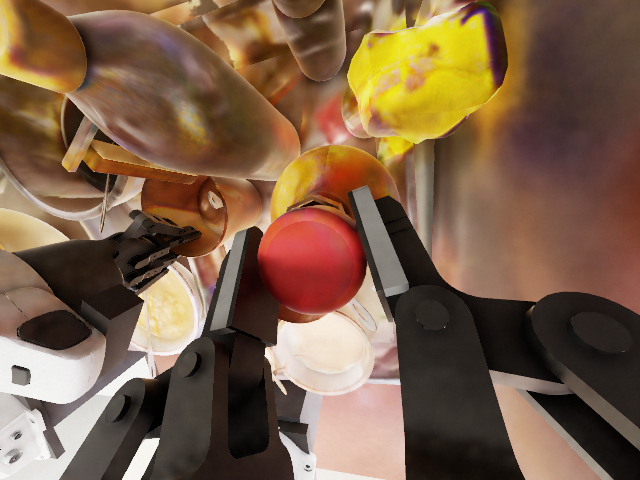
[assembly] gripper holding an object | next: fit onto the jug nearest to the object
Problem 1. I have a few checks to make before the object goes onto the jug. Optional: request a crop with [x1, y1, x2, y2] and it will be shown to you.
[250, 170, 410, 330]
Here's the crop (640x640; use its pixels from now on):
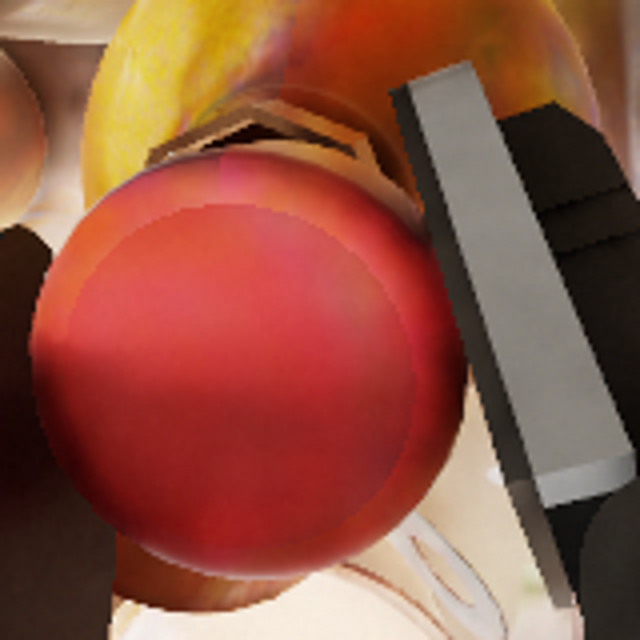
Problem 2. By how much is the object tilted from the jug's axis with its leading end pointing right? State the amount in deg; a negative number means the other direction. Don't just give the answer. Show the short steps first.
Leading end at (280, 316)
20 mm back along its center line: (240, 375)
If it were straight, that would be at (234, 386)
The difference has a component of 5.9 px right
At about 12.28 px/mm, that's 5.9 / 12.28 = 0.5 mm
Its rear end leans asin(0.5 / 20) = 1° that way, so its leading end points left
Answer: -1
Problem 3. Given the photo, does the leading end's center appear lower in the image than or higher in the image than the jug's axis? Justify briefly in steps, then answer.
Leading end at (280, 316), jug at (253, 249)
Gap along the axis ≈ 4.2 mm
Pushed straight on, it lands at (287, 305)
Its miss has a component of 54.5 px down in the image
Scale that way ≈ 9.06 px/mm
Offset = 54.5 / 9.06 = 6.0 mm
Answer: Lower
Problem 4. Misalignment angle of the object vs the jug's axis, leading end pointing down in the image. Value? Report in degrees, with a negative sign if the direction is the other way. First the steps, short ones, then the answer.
Leading end at (280, 316)
20 mm back along its center line: (240, 375)
If it were straight, that would be at (234, 386)
The difference has a component of 11.5 px up in the image
At about 11.83 px/mm, that's 11.5 / 11.83 = 1.0 mm
Its rear end leans asin(1.0 / 20) = 3° that way, so its leading end points down in the image
Answer: +3
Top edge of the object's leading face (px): (281, 139)
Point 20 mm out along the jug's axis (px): (202, 298)
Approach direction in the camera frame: [0.18, -0.24, 0.95]
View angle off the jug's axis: 17°
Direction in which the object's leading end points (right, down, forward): [0.16, -0.19, 0.97]
